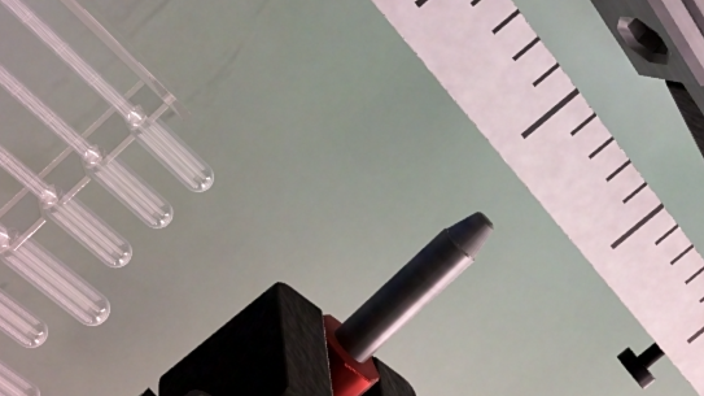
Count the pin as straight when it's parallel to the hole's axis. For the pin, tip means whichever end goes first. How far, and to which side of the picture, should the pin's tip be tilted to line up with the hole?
5.9° to the left
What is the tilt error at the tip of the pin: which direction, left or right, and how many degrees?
Right, 5.9°
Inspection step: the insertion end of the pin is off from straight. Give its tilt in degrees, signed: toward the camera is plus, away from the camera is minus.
21.2°
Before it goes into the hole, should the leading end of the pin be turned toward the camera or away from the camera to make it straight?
away
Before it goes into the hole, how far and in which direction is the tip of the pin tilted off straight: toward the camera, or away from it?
21.2° toward the camera
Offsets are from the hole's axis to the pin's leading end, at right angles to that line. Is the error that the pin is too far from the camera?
Yes
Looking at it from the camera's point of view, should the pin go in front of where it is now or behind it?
front
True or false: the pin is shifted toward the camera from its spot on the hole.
False
